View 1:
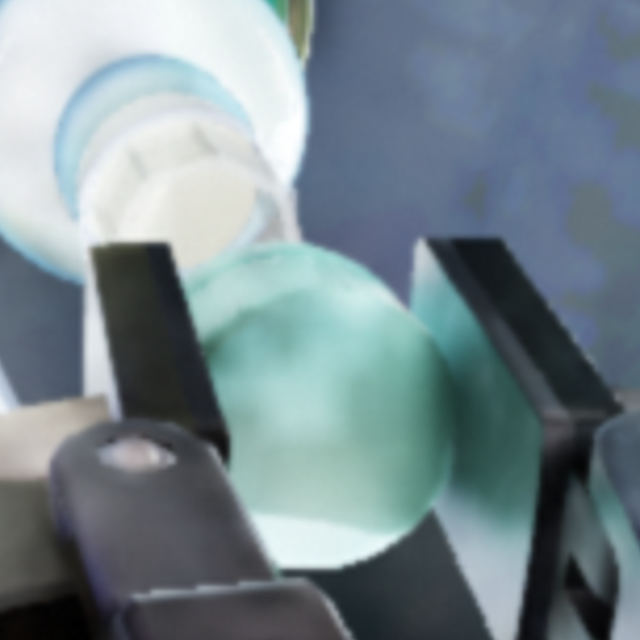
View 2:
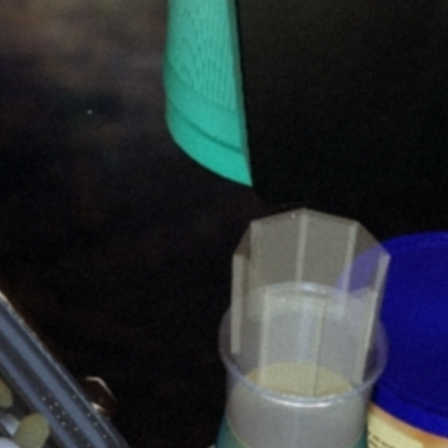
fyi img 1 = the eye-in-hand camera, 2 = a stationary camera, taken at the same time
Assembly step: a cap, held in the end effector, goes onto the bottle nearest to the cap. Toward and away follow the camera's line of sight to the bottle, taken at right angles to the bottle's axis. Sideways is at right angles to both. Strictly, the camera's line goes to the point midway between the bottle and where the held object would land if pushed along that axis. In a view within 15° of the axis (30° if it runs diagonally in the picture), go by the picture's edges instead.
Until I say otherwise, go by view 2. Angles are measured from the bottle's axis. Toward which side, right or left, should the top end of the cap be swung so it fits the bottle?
left
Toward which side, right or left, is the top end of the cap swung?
right
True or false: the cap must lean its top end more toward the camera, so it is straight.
True
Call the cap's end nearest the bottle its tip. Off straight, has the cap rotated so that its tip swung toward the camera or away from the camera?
Toward the camera
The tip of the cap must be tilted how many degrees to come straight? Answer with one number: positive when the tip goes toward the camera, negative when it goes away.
-2°
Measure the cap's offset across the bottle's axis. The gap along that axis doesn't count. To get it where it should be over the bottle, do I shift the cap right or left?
right
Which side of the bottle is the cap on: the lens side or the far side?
the lens side
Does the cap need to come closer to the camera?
No.
